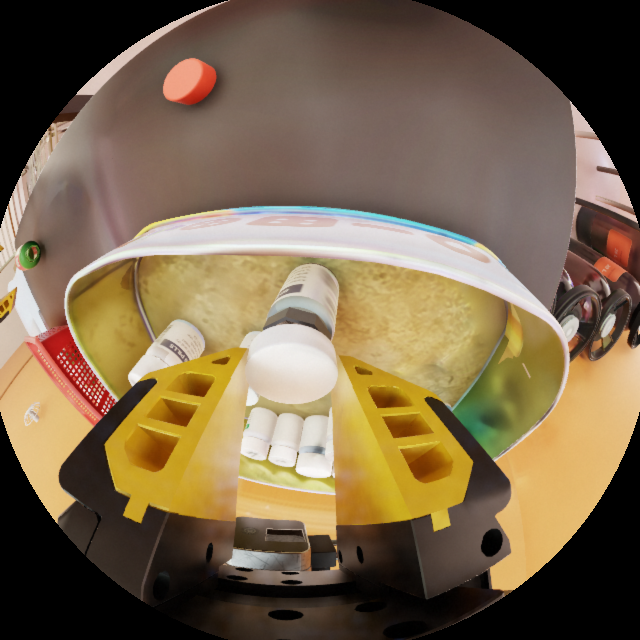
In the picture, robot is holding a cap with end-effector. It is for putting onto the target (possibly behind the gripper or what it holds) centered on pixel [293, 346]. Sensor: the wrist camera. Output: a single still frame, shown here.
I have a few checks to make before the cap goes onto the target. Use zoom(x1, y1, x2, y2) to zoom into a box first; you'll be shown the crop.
zoom(210, 290, 350, 430)
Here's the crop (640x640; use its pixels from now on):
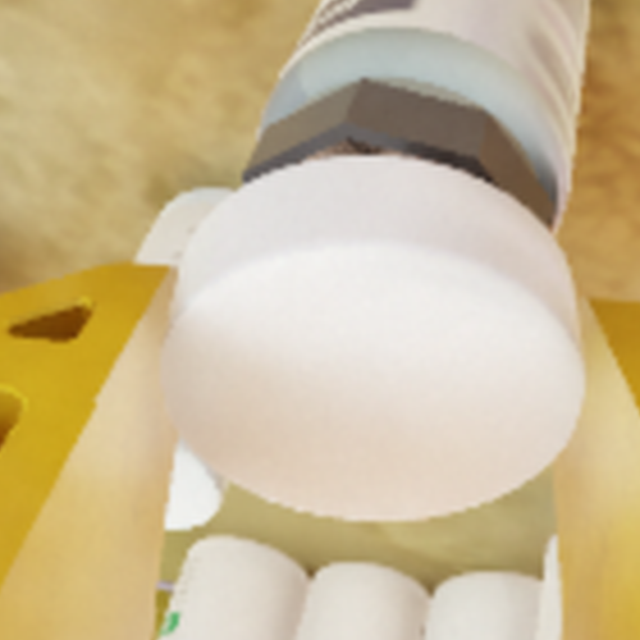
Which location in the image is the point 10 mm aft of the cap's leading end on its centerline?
(371, 402)
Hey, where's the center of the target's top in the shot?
(383, 259)
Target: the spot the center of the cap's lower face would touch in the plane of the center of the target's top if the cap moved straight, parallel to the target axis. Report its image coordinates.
(384, 278)
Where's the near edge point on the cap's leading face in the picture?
(421, 156)
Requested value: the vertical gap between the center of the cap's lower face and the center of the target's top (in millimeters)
4 mm
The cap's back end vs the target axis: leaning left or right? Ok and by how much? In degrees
right, 10 deg
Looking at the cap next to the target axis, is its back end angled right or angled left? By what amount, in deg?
right, 10 deg
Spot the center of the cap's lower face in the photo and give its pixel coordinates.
(375, 309)
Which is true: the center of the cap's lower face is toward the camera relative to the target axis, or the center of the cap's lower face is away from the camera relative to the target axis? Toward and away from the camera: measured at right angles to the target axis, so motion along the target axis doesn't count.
away
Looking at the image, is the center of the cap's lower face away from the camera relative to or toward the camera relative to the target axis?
away
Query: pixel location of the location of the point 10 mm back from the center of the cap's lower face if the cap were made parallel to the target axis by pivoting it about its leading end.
(348, 399)
